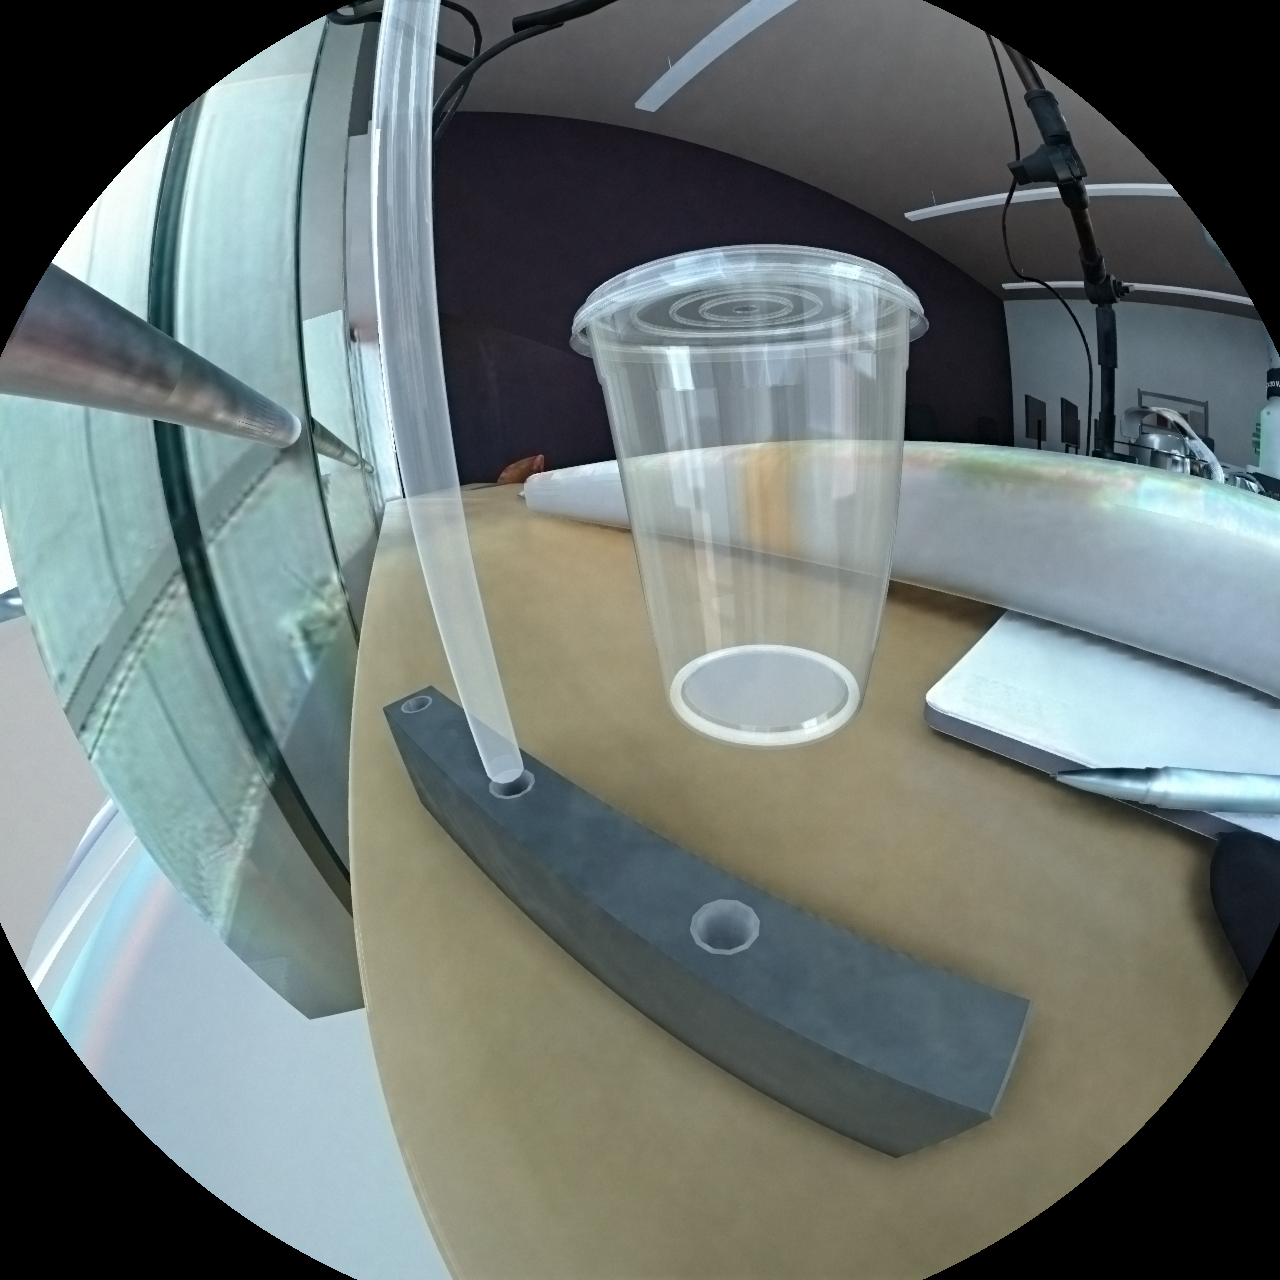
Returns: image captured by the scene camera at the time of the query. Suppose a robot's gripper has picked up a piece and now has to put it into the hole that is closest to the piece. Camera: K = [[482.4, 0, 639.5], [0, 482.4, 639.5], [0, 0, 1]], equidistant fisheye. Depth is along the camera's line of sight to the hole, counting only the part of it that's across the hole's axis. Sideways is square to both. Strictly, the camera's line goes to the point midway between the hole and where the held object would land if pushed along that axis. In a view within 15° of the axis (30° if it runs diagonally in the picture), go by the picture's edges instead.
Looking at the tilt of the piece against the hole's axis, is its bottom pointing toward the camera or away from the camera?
away
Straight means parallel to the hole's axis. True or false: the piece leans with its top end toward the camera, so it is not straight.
True
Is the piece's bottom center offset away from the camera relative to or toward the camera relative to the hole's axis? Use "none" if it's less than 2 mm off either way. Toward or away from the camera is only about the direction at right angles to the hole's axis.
toward
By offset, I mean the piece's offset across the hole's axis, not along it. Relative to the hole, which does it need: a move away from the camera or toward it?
away
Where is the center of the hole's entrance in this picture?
[511, 783]
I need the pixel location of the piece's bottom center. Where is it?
[505, 768]
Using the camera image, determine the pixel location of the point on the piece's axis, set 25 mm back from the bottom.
[465, 636]
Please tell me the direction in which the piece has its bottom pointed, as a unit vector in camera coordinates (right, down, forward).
[0.02, 0.82, 0.58]
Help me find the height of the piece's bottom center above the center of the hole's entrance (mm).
6 mm
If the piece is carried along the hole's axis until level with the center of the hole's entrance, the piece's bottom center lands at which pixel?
[514, 796]
